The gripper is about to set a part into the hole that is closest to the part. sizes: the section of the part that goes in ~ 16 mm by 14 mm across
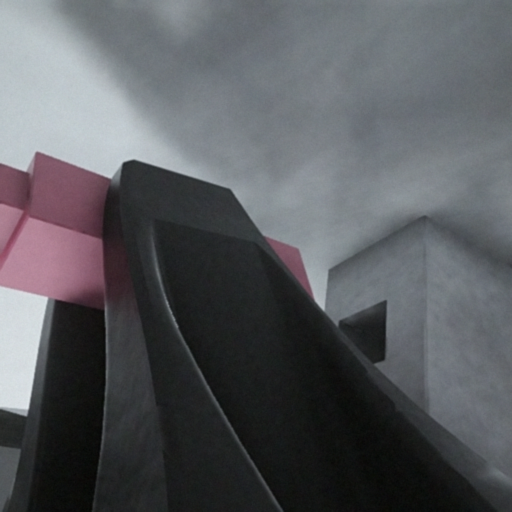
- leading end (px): (282, 298)
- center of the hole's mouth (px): (360, 338)
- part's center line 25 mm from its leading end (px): (173, 265)
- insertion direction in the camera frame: [0.83, 0.40, 0.39]
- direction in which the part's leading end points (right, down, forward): [0.80, 0.27, 0.54]
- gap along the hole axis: 25.8 mm
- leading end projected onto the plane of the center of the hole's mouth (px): (378, 342)
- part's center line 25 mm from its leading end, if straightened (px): (171, 247)
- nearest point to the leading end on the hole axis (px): (268, 297)
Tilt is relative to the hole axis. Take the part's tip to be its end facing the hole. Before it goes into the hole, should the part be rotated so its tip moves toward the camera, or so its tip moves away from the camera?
It should be rotated so its tip moves toward the camera.
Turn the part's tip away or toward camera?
toward
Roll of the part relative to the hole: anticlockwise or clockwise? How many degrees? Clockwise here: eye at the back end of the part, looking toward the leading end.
18° anticlockwise
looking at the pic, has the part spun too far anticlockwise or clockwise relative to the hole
anticlockwise
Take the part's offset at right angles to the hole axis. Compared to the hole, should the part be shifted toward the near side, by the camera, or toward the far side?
Toward the far side, 6.4 mm.
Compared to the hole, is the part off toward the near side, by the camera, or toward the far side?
Toward the near side, 6.4 mm.
